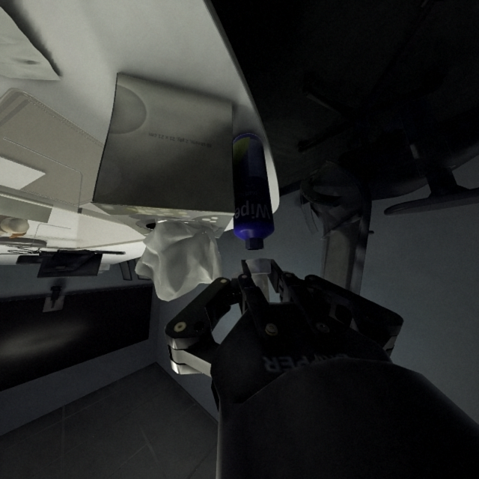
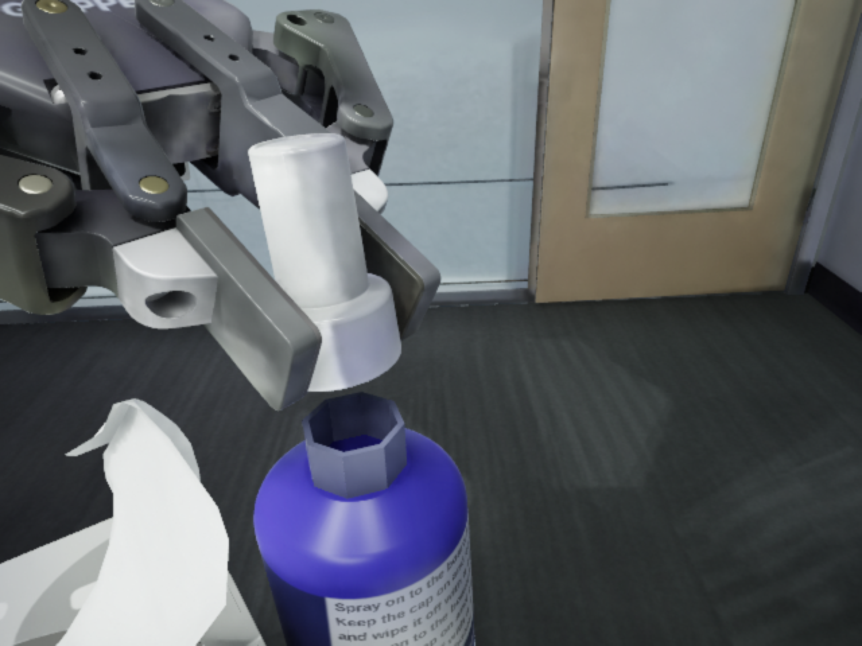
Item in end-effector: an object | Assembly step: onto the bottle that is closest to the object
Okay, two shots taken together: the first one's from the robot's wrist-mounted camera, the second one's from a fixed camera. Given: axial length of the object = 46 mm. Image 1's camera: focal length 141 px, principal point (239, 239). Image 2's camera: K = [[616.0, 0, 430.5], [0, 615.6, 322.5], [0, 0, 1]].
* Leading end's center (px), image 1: (257, 260)
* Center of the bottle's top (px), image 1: (254, 248)
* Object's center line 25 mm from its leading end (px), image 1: (259, 282)
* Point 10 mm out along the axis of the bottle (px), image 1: (255, 257)
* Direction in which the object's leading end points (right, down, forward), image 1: [-0.04, -0.96, 0.29]
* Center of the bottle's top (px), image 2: (352, 421)
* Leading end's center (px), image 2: (336, 357)
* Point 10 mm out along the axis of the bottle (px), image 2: (348, 385)
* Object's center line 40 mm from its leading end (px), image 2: (303, 174)
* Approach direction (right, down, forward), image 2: [0.03, 0.88, 0.48]
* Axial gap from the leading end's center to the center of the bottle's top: 14.1 mm
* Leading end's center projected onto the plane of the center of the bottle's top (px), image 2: (343, 409)
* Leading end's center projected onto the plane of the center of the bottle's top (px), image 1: (257, 248)

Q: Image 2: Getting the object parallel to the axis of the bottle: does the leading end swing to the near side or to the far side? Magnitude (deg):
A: Far side, 3.8 degrees

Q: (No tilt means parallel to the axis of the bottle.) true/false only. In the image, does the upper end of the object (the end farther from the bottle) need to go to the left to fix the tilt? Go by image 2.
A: false

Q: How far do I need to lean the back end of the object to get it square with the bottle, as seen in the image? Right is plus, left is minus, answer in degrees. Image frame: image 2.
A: 3.2°

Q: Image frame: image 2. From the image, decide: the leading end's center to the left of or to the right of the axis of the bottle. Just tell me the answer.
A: Left

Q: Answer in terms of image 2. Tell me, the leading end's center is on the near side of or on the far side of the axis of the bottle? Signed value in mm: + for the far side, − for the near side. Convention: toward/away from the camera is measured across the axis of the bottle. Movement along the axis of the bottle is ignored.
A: 5.2

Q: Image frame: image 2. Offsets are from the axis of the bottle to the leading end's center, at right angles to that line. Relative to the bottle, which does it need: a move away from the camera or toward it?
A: toward

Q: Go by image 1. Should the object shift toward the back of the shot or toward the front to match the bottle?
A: Toward the back

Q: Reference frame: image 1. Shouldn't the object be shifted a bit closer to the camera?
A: No
